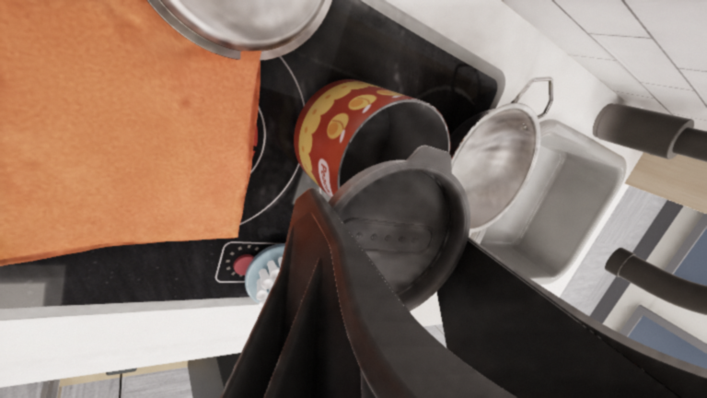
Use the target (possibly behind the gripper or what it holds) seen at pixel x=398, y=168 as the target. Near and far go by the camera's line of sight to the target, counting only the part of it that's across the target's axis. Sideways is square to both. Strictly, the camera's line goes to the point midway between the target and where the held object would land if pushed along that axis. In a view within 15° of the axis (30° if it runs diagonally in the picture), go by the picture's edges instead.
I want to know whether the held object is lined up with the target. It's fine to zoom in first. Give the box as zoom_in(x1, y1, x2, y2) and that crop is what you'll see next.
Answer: zoom_in(130, 0, 480, 350)
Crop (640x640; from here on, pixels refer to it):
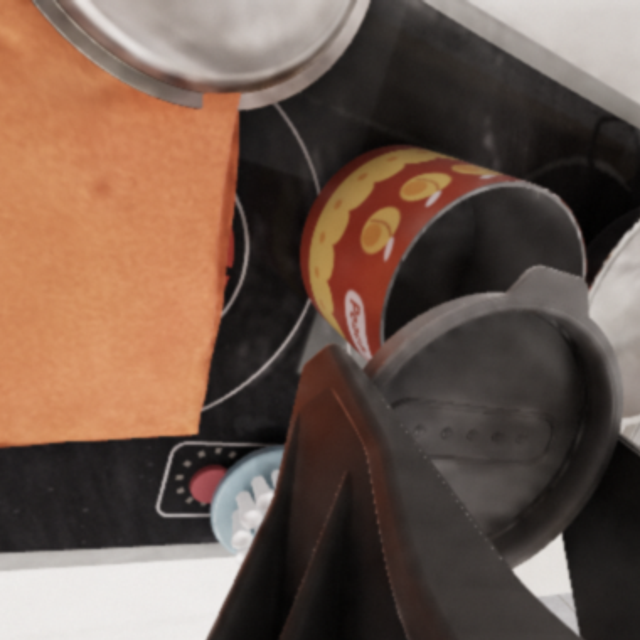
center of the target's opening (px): [490, 308]
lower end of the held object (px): [469, 431]
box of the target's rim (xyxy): [384, 187, 583, 414]
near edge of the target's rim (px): [415, 242]
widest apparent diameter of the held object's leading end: 292 px
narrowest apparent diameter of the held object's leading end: 220 px
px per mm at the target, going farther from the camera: 2.8
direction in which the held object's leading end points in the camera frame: [-0.42, -0.37, 0.83]
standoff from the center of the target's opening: 31.3 mm
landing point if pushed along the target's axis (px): [398, 367]
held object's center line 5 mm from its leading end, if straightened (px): [482, 443]
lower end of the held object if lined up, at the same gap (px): [574, 359]
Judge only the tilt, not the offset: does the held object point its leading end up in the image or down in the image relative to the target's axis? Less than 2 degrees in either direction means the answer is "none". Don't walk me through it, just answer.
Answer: none
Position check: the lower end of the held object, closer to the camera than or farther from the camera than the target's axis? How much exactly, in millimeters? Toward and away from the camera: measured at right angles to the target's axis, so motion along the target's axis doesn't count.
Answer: closer, 13.3 mm
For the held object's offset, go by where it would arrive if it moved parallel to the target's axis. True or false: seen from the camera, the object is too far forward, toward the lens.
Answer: True
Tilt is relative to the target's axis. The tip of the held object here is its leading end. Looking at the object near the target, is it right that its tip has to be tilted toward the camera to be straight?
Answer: Yes
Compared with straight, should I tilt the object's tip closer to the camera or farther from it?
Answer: Closer to the camera.
